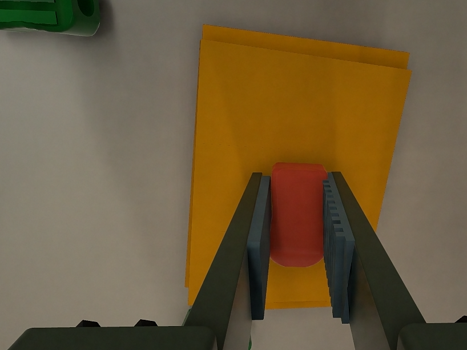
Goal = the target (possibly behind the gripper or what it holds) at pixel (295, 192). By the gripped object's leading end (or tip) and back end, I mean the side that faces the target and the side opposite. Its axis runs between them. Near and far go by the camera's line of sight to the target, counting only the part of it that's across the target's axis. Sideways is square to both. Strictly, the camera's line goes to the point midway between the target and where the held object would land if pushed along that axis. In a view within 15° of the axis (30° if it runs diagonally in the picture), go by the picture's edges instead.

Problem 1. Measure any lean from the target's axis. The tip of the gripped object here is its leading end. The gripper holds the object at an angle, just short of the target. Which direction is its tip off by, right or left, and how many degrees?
Right, 9.0 degrees
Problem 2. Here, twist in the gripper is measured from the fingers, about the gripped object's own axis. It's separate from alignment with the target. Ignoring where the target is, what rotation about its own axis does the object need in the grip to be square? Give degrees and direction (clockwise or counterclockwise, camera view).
3.4° counterclockwise
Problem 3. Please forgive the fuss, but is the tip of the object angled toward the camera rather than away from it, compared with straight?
No
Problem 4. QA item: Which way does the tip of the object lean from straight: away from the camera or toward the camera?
The tip leans 6.9° away from the camera.
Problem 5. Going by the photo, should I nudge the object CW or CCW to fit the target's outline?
Nudge it 4.5° CW.
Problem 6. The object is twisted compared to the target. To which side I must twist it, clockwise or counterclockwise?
Clockwise
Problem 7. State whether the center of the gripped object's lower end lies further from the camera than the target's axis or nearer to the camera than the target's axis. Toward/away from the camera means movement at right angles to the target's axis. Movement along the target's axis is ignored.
Further
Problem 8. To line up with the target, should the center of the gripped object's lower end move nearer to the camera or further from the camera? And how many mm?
Nearer, 3 mm
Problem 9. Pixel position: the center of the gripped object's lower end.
(296, 207)
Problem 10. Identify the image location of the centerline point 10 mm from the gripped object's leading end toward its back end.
(297, 218)
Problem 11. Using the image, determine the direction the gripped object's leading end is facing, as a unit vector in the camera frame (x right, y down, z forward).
[-0.02, -0.29, 0.96]
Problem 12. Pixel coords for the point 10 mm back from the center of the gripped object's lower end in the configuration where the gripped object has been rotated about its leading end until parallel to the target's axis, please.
(302, 218)
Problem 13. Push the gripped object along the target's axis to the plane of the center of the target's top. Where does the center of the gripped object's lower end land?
(293, 202)
